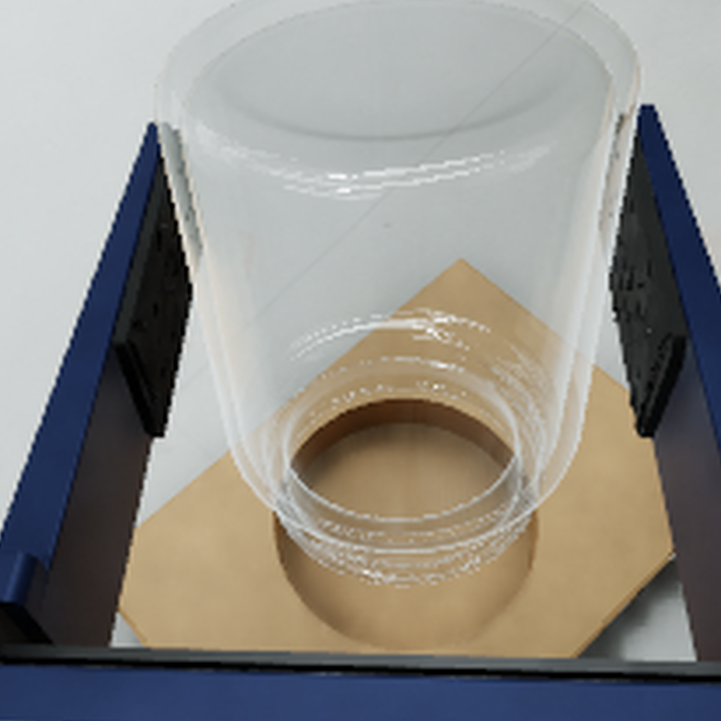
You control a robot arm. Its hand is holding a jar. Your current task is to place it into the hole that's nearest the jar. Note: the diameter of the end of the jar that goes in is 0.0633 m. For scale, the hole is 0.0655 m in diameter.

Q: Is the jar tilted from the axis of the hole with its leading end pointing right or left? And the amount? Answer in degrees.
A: 0°
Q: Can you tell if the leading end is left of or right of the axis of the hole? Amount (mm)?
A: Left, 0.3 mm
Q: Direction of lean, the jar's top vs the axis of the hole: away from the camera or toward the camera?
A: Away
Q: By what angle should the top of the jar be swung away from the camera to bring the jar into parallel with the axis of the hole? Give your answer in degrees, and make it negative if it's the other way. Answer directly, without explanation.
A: -18
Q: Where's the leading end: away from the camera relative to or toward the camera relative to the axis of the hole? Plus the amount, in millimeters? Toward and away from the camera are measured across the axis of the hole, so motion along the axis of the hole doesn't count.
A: Away, 3.0 mm
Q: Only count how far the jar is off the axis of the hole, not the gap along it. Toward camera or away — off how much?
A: 3.0 mm away from the camera.
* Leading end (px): (402, 474)
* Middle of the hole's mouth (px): (404, 515)
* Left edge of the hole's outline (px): (273, 516)
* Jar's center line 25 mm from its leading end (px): (400, 398)
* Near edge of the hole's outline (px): (406, 651)
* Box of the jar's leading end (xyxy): [271, 382, 536, 588]
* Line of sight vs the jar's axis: 40°
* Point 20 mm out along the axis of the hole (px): (403, 487)
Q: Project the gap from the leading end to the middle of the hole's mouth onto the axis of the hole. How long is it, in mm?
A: Unclear from this far: roughly 16 to 40 mm. A closer look would help.
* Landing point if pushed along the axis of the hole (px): (402, 504)
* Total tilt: 18°
